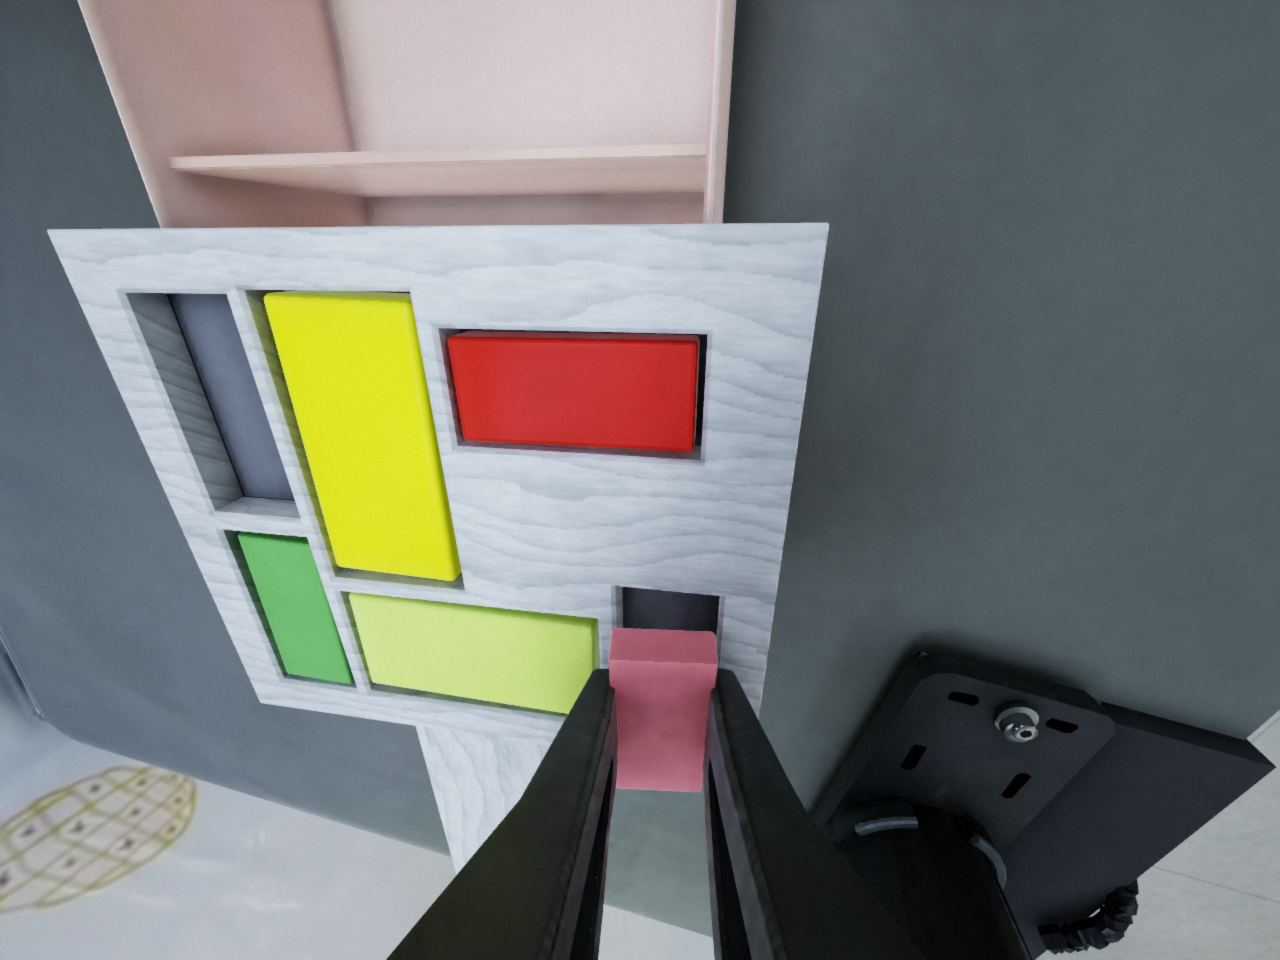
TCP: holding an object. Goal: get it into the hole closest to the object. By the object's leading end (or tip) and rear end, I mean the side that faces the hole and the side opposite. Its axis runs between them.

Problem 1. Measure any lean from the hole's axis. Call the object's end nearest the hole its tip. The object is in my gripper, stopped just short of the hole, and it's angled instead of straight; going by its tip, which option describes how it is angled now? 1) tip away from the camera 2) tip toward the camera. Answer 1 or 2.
2

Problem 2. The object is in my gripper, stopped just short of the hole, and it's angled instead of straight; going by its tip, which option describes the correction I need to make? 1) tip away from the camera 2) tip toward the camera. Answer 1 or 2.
1

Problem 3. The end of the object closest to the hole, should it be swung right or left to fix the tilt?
It should be swung right.

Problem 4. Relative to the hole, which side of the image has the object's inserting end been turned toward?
Left
